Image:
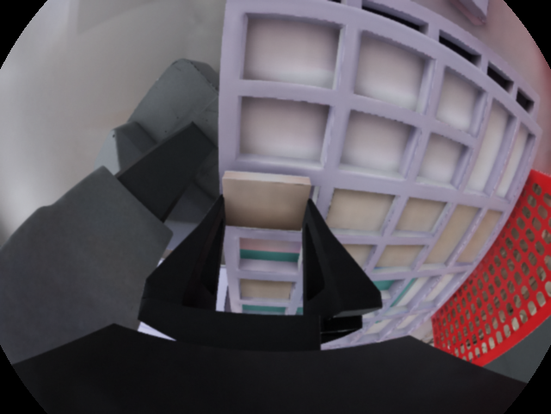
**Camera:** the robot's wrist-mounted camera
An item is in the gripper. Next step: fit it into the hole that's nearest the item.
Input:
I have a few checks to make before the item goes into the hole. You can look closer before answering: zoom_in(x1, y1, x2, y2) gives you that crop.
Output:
zoom_in(180, 110, 360, 290)
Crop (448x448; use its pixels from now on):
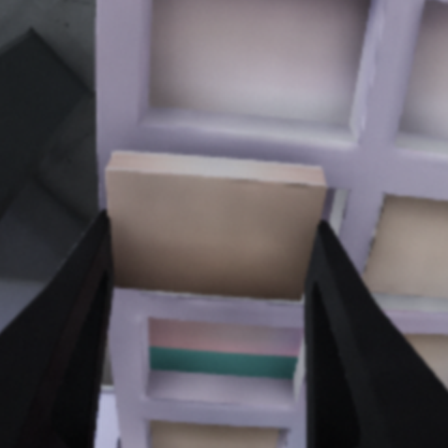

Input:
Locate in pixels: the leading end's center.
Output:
[213, 218]

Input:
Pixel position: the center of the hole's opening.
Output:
[238, 245]

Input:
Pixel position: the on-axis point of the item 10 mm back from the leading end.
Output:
[211, 241]

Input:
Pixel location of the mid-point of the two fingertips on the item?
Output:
[212, 229]

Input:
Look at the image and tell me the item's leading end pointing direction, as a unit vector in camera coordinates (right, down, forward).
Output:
[0.00, -0.61, 0.79]

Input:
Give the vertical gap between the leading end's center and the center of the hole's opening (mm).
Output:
3.9

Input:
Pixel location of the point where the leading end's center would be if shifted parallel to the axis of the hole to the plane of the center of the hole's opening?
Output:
[213, 211]

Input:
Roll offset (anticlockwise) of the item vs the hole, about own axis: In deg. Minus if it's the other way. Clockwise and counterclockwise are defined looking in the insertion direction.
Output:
0

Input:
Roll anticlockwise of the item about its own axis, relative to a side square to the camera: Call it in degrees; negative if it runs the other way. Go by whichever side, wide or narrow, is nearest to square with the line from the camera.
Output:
0

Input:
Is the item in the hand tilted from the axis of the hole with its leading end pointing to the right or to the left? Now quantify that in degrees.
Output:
0 degrees

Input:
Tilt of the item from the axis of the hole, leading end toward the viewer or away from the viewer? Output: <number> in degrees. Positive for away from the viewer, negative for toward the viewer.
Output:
-4

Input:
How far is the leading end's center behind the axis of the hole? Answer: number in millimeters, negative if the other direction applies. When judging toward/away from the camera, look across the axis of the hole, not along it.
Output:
-10.7

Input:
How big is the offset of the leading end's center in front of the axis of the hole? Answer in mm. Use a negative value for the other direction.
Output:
10.7

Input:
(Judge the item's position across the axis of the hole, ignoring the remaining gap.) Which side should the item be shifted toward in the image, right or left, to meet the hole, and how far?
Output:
Right, 7.1 mm

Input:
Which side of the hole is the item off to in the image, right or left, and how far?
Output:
Left, 7.1 mm
